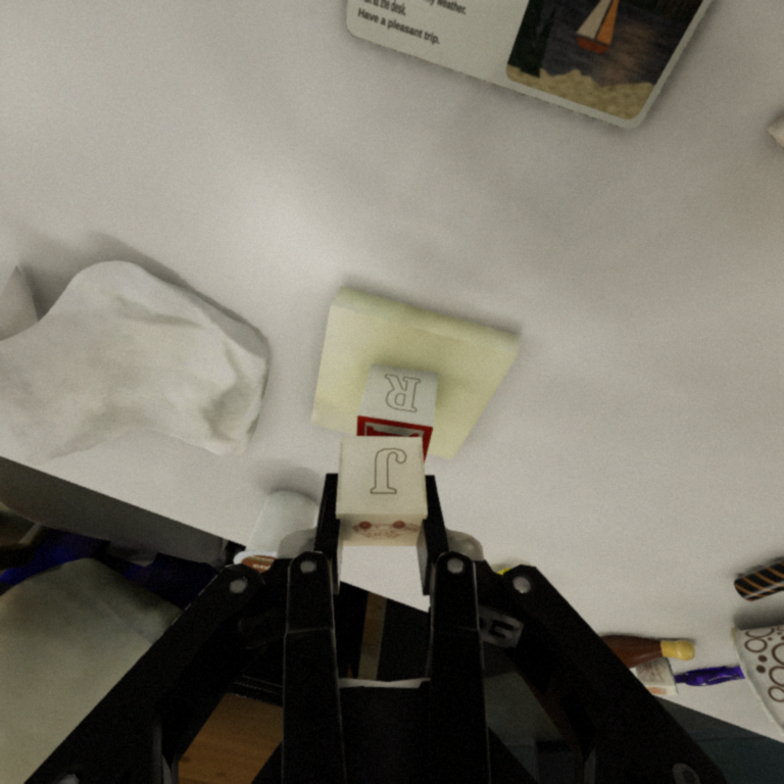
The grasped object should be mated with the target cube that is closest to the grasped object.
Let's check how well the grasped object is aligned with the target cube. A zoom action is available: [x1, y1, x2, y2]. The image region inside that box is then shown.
[310, 350, 480, 520]
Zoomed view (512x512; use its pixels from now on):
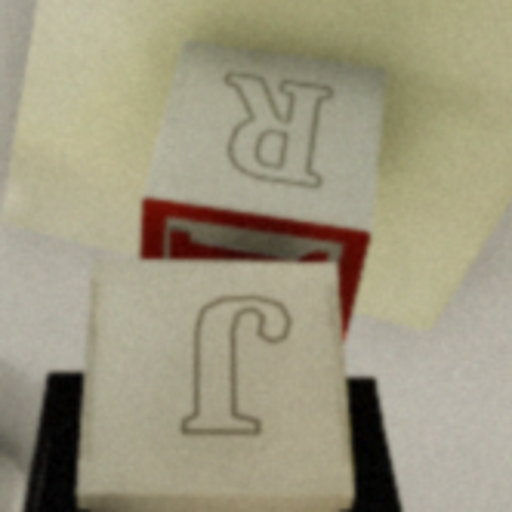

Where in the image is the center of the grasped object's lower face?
(211, 320)

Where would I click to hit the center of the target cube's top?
(246, 285)

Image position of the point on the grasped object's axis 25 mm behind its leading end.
(212, 501)

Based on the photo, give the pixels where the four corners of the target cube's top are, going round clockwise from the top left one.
(140, 194), (373, 231), (340, 366), (135, 332)

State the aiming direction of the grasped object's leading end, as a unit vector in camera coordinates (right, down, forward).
[-0.02, -0.76, 0.64]

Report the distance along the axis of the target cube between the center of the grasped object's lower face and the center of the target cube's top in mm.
6.2 mm

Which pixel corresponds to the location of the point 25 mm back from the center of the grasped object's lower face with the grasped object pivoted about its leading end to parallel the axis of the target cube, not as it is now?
(179, 491)

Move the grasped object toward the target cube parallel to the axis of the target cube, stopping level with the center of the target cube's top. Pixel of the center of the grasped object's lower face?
(218, 282)

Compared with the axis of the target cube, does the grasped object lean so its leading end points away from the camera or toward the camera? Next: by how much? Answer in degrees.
Toward, 4°

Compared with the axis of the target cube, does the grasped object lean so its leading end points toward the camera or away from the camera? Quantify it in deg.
Toward, 4°

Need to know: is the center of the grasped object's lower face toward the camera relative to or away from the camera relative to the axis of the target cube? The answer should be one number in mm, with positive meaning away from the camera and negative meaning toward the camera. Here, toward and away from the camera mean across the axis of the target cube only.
+0.5

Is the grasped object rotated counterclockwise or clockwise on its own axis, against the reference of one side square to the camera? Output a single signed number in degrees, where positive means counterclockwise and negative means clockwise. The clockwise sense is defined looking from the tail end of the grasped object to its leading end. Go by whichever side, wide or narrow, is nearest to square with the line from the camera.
-2

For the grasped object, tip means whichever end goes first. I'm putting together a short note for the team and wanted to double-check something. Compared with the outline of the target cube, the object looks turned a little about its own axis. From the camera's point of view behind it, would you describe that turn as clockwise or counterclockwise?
Counterclockwise

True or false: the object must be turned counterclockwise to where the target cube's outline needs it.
False

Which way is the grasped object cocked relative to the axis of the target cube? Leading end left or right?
Left

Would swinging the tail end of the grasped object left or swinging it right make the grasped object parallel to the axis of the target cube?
Left
